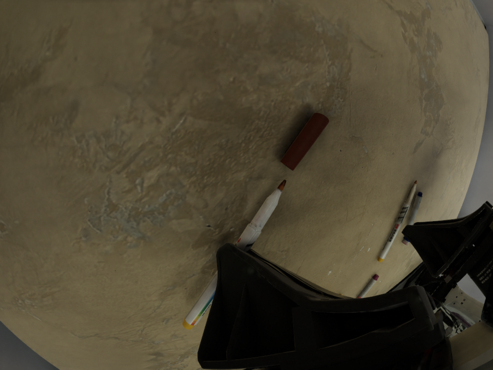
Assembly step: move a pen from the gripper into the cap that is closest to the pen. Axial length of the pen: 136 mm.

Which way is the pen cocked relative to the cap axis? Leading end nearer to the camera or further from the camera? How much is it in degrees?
Can't tell exactly from this view: somewhere between 13 degrees nearer and 22 degrees further. I'd look again from closer, or from another side.

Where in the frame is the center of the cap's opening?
[286, 166]

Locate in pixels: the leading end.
[285, 179]

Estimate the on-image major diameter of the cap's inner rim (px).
14 px

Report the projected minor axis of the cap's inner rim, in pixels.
0 px

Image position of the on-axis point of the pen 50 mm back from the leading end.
[243, 244]

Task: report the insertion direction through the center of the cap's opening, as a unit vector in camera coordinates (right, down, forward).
[0.58, -0.80, -0.15]

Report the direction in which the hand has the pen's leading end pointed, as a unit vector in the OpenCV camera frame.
[0.53, -0.85, -0.07]

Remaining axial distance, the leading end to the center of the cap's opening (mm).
7 mm

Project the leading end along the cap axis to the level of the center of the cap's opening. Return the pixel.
[292, 170]

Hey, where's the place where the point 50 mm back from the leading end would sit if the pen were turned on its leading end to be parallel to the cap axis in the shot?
[239, 239]
